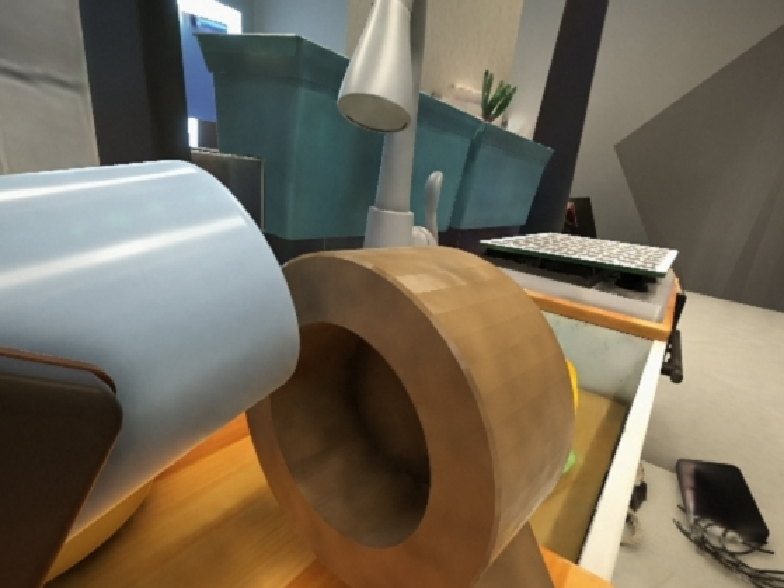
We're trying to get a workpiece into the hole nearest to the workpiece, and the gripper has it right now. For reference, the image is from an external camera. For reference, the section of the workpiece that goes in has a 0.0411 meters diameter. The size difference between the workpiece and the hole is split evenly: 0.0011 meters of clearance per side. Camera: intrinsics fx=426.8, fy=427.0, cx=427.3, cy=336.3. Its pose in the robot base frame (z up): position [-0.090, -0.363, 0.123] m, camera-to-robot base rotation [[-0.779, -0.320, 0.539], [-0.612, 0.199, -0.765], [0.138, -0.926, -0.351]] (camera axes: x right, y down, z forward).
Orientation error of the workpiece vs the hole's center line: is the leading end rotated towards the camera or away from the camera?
Towards
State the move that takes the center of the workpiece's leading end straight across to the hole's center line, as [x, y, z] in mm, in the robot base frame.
[-16.5, 0.0, -26.6]
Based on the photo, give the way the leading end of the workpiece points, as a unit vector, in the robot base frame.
[0.02, -0.97, 0.26]
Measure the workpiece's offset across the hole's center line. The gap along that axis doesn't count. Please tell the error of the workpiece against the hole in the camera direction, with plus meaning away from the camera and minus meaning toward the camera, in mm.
+1 mm
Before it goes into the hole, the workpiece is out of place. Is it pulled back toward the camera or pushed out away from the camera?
Pushed out
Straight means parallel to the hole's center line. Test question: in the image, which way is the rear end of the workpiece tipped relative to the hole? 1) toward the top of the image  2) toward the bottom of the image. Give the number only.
2
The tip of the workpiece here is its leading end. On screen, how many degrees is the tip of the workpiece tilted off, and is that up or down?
13.7°, up
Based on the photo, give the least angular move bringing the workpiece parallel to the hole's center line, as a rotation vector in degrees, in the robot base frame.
[15, 0, -1]
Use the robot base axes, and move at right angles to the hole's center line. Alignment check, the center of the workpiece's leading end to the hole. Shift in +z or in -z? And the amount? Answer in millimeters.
27 mm -z
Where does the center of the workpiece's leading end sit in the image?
(227, 281)
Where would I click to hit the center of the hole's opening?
(337, 437)
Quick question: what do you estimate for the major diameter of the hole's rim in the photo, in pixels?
238
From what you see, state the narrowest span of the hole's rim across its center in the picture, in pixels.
140
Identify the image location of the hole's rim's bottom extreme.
(370, 547)
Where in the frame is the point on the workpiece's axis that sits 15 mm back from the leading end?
(130, 319)
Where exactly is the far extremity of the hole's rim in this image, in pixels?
(277, 441)
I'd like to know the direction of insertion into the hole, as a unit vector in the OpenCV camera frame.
[0.61, -0.20, 0.77]
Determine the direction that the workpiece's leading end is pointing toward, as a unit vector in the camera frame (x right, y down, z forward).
[0.61, -0.44, 0.66]
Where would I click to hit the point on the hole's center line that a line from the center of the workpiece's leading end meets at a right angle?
(284, 463)
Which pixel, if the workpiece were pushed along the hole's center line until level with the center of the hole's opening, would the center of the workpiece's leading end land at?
(287, 275)
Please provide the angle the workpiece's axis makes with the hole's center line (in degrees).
15.2
